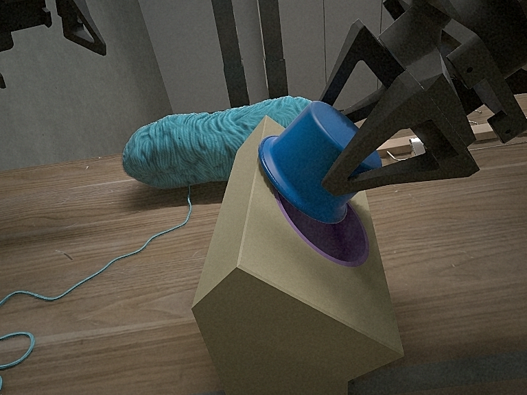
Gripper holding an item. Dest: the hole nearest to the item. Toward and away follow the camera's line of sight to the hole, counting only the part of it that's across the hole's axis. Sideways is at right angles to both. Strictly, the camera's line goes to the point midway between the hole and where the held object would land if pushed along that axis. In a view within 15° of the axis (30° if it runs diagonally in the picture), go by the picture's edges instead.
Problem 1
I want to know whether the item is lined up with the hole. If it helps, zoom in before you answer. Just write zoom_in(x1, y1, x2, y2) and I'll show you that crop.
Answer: zoom_in(150, 30, 380, 260)
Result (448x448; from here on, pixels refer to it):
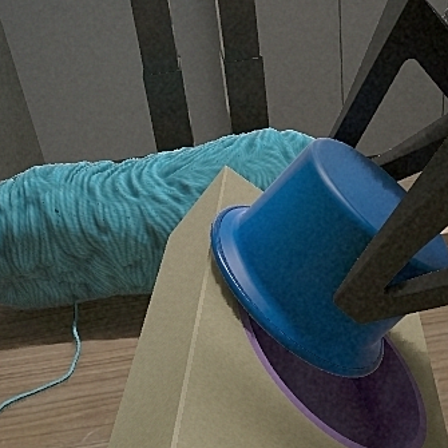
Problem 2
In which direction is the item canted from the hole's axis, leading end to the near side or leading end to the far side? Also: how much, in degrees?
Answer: Near side, 1 degree
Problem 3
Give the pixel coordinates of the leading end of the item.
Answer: (298, 289)
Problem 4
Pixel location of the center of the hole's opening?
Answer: (336, 351)
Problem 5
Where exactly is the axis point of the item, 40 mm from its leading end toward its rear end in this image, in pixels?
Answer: (373, 214)
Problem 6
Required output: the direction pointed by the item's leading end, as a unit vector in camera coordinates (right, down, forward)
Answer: [-0.59, 0.61, 0.53]
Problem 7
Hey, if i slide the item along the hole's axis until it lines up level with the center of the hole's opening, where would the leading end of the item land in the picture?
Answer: (292, 294)
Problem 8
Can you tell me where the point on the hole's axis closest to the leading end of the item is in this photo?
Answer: (342, 346)
